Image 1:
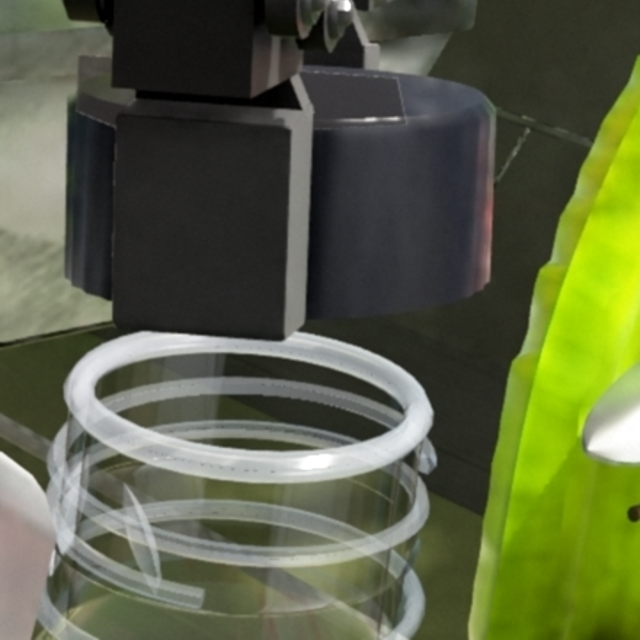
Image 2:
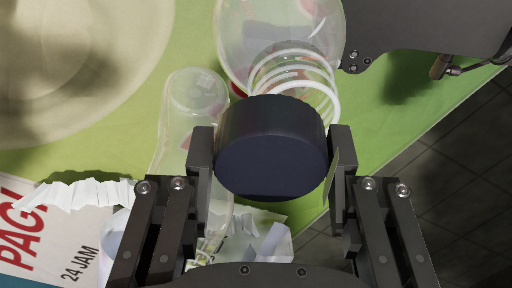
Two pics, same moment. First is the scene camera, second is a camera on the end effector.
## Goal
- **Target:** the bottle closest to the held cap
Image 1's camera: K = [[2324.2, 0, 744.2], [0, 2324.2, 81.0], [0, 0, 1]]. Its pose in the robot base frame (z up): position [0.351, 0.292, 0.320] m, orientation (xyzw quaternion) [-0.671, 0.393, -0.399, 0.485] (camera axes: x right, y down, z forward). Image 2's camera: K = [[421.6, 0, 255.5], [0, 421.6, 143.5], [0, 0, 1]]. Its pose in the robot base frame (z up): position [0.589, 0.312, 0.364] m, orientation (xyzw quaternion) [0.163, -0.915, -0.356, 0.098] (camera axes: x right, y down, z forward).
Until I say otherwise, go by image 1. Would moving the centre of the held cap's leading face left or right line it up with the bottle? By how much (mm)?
1 mm left

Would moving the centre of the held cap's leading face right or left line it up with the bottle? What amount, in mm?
1 mm left

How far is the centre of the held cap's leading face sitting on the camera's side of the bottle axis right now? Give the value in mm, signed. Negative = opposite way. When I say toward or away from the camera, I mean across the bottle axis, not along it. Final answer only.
-11

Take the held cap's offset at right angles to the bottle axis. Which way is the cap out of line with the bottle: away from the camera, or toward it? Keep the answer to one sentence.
It is out of line away from the camera.

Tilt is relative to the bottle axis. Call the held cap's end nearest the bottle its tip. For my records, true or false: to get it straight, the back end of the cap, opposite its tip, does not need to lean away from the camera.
True

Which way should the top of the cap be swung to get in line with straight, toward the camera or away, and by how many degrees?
Toward the camera, 6.0°

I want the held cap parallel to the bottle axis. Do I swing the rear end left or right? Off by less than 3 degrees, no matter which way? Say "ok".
right

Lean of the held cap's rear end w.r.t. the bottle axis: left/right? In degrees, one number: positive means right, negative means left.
-4.9
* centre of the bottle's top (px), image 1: [253, 385]
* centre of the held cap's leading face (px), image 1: [280, 271]
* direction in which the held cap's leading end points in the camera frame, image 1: [-0.05, 0.99, 0.13]
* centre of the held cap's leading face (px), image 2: [270, 133]
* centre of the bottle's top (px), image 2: [297, 118]
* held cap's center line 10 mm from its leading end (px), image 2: [270, 154]
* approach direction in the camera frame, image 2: [-0.06, -0.68, 0.73]
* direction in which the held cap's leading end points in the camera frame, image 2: [0.02, -0.76, 0.65]
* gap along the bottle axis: 8 mm
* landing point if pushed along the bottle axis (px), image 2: [268, 120]
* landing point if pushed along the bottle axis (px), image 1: [271, 345]

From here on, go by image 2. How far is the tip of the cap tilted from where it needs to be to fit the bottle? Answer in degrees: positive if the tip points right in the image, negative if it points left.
+6.0°

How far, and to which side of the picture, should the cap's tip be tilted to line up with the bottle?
6.0° to the left

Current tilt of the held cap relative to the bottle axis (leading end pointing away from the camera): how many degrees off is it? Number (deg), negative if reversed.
-4.9

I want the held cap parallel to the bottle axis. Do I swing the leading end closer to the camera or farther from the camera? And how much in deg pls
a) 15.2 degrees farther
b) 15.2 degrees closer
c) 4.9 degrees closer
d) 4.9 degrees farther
d
